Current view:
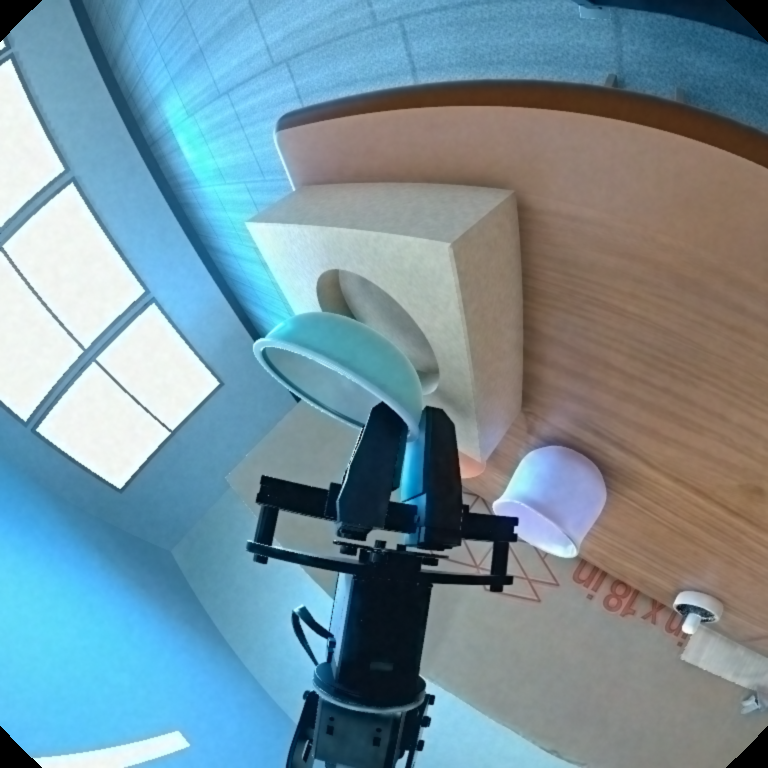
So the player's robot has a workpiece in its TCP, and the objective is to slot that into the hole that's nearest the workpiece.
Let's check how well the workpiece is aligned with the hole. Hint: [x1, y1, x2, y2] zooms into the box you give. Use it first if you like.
[290, 200, 530, 440]
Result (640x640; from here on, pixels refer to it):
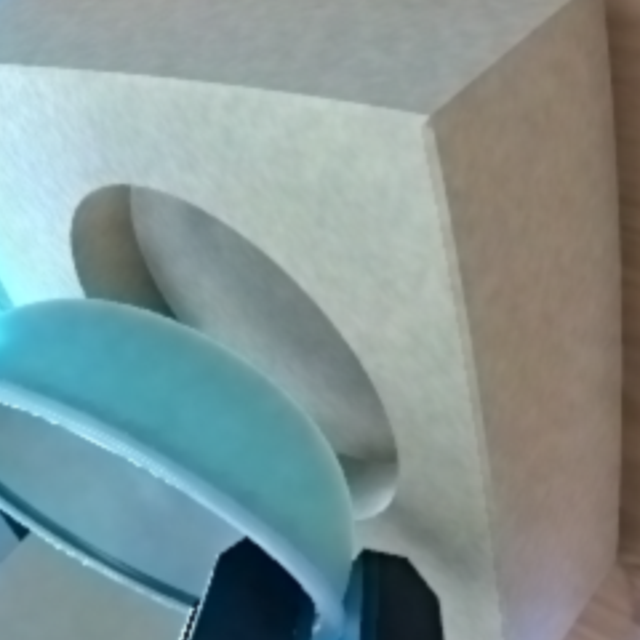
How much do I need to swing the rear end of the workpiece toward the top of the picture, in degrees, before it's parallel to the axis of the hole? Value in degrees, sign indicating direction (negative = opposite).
15
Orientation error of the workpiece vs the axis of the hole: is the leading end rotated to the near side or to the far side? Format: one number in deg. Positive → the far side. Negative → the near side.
2
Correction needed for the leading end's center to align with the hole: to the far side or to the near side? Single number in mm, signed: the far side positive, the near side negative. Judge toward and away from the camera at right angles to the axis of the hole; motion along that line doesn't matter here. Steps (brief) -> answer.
Leading end at (189, 393), hole at (221, 365)
Gap along the axis ≈ 8.6 mm
Pushed straight in, it lands at (227, 357)
Its miss has a component of 9.4 px to the near side
Scale that way ≈ 2.66 px/mm
Offset = 9.4 / 2.66 = 3.5 mm
So: 3.5
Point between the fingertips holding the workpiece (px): (322, 555)
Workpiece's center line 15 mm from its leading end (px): (142, 476)
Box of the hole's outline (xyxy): [70, 184, 398, 520]
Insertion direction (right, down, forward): [0.64, -0.68, 0.34]
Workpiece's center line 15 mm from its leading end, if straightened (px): (121, 460)
